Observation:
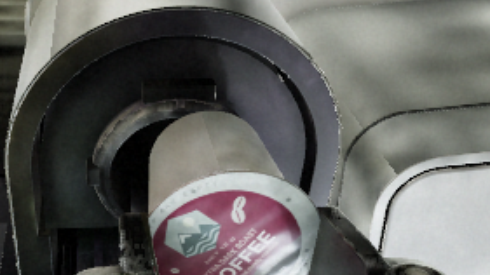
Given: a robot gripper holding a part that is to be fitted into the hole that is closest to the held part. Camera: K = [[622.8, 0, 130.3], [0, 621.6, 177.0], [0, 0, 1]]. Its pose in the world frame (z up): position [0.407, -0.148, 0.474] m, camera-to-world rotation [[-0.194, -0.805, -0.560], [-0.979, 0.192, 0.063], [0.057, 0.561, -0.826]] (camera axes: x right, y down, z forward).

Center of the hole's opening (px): [175, 176]
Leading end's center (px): [205, 159]
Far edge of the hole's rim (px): [189, 226]
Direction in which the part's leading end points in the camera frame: [-0.05, -0.56, 0.83]
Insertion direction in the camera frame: [-0.06, -0.56, 0.83]
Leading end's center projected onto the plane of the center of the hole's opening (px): [202, 148]
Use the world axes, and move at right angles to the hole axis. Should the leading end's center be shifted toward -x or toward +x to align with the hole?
-x
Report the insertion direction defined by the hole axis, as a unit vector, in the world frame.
[0.00, 0.00, -1.00]
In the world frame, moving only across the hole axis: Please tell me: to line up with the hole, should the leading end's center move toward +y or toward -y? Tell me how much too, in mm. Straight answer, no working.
10 mm +y
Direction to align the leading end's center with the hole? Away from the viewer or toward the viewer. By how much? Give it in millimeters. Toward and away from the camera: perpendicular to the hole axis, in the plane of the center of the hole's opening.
9 mm away
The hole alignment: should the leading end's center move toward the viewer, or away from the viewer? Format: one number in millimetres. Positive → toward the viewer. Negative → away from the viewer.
-9
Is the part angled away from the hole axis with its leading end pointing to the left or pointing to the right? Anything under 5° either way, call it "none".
none
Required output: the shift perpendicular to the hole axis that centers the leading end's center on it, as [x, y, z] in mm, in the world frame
[-9.3, 10.5, 0.0]
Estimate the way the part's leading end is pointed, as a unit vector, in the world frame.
[0.00, -0.01, -1.00]
